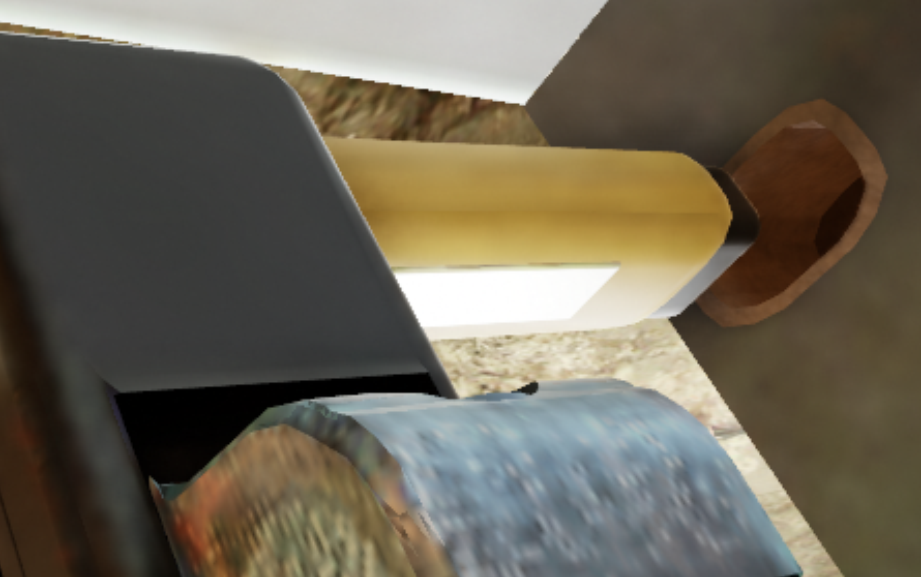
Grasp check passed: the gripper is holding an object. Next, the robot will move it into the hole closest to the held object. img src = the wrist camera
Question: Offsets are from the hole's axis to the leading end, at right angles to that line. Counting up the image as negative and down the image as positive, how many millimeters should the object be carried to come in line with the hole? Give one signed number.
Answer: -2 mm
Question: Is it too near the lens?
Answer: No
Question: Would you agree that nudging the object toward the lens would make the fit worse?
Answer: No
